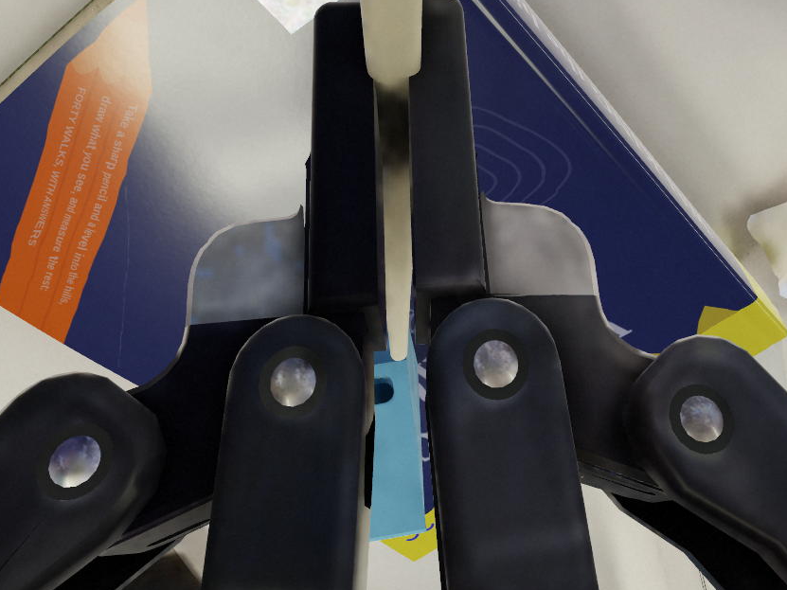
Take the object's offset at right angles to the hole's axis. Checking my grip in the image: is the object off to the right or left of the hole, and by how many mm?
Right, 6 mm
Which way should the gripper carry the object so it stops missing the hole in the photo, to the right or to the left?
It should carry it to the left.
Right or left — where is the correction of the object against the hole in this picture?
Left
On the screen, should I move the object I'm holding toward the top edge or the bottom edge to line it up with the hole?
bottom
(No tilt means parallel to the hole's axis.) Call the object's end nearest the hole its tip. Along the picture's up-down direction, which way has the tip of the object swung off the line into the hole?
Downward
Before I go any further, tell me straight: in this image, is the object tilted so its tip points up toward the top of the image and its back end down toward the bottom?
No
